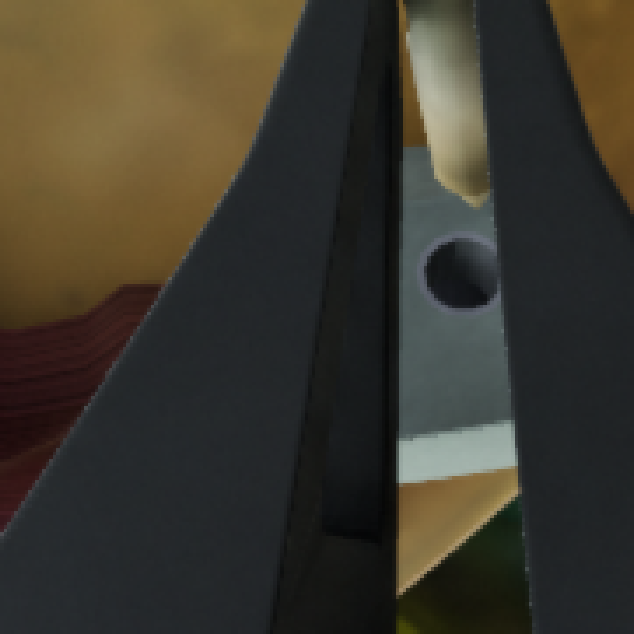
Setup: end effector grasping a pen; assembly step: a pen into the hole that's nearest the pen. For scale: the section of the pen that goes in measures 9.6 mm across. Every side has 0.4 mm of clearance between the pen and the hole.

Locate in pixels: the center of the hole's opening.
(464, 273)
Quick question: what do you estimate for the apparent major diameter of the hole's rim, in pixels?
79
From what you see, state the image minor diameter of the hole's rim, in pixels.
70
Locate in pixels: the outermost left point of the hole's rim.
(425, 266)
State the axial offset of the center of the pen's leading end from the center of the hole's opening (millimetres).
0.8
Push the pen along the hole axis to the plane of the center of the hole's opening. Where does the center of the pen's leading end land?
(477, 206)
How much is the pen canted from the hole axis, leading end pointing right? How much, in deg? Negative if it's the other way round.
+8
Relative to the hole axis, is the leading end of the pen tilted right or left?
Right
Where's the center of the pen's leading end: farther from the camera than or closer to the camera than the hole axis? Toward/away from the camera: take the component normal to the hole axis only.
Farther
